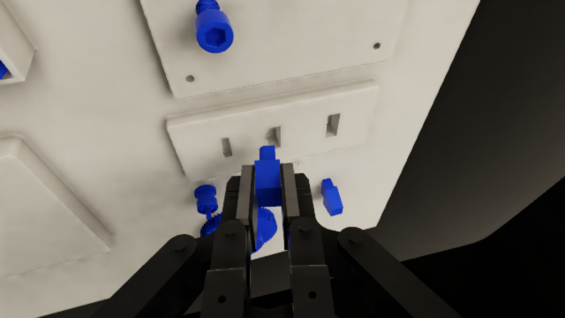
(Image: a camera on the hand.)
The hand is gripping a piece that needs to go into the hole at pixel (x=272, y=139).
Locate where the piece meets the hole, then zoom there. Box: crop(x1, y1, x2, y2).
crop(180, 50, 330, 200)
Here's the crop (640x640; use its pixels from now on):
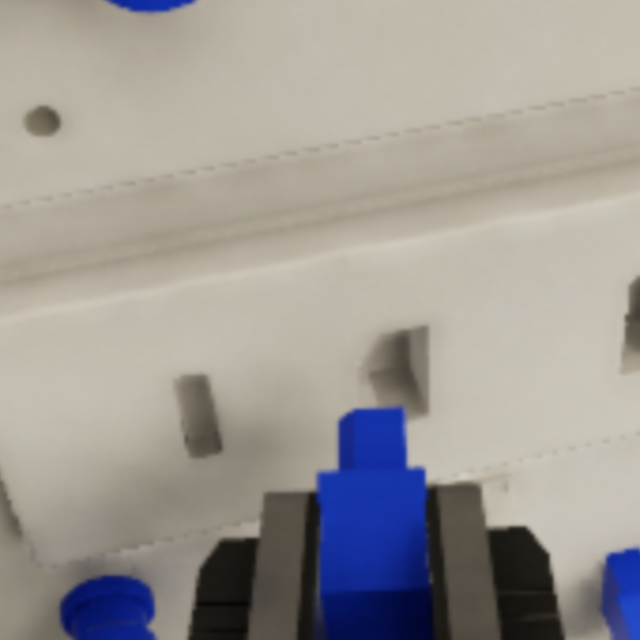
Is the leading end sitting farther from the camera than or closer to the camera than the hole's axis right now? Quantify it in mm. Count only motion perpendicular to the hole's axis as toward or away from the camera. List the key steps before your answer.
Leading end at [374, 446], hole at [393, 381]
Gap along the axis ≈ 17.0 mm
Pushed straight in, it lands at [343, 349]
Its miss has a component of 45.8 px closer to the camera
Scale that way ≈ 5.0 px/mm
Offset = 45.8 / 5.0 = 9.2 mm
Answer: Closer, 9.2 mm
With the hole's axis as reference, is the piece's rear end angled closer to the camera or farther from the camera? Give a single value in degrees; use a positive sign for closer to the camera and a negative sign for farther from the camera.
-4
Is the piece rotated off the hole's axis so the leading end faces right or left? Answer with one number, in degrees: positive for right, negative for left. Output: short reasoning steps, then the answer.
Leading end at [374, 446]
20 mm back along its center line: [377, 590]
If it were straight, that would be at [415, 575]
The difference has a component of 41.1 px left
At about 8.62 px/mm, that's 41.1 / 8.62 = 4.8 mm
Its rear end leans asin(4.8 / 20) = 14° that way, so its leading end points right
Answer: +14
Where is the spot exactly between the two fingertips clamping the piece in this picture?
[377, 586]
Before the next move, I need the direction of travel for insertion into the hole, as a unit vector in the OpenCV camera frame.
[-0.27, -0.75, 0.60]
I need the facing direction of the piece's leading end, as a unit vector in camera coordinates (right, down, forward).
[-0.04, -0.84, 0.54]
